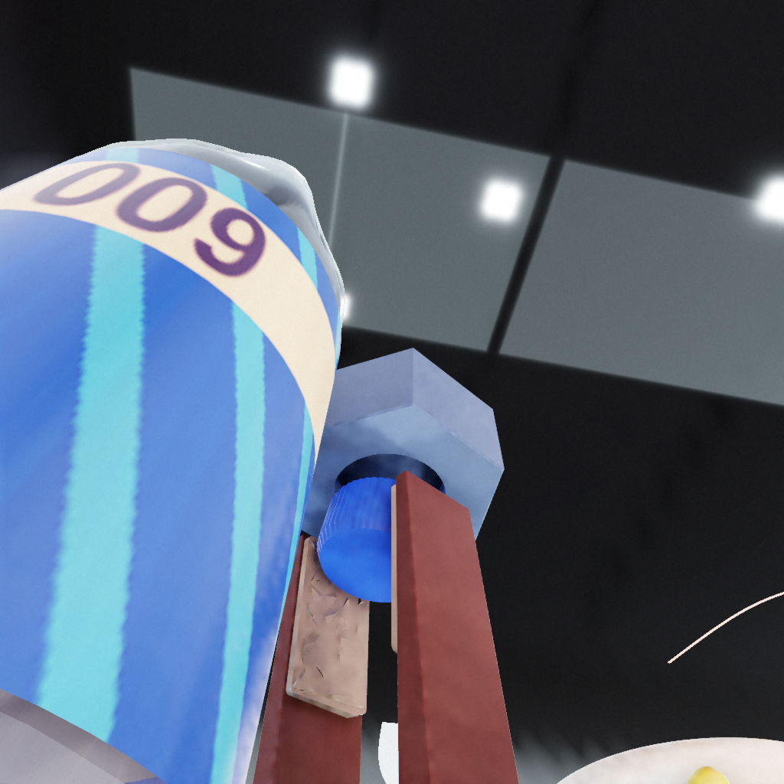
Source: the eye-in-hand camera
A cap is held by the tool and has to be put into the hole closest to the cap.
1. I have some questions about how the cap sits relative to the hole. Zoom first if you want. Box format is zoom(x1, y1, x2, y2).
zoom(310, 410, 540, 640)
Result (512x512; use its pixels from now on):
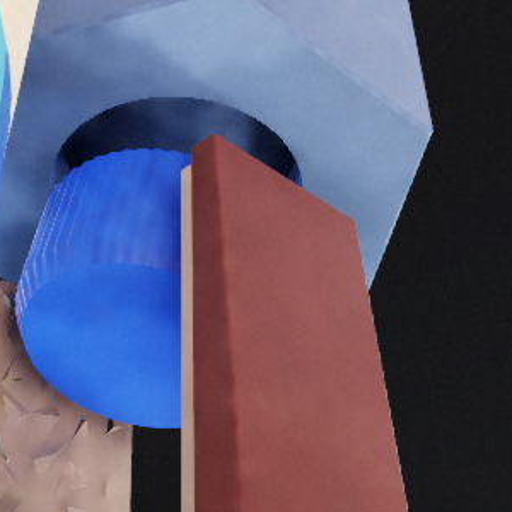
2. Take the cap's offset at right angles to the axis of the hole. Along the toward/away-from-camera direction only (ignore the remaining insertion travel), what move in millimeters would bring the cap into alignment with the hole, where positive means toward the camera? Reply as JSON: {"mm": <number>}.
{"mm": 3}
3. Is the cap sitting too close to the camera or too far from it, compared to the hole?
Too far
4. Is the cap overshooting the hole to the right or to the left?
left
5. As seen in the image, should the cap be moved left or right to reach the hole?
Right
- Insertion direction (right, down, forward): [0.04, -0.56, 0.82]
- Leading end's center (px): [165, 243]
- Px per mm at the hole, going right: 8.1
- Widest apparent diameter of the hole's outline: 252 px
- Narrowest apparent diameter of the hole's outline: 181 px
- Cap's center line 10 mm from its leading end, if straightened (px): [161, 309]
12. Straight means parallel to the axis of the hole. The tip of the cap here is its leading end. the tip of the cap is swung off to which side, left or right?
right
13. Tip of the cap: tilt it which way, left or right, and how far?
7° to the left
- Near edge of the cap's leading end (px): [171, 149]
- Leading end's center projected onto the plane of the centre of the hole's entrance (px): [167, 210]
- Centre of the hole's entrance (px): [176, 193]
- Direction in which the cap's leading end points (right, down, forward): [0.16, -0.55, 0.82]
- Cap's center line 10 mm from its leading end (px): [150, 307]
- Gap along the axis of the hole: 5 mm
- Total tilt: 7°
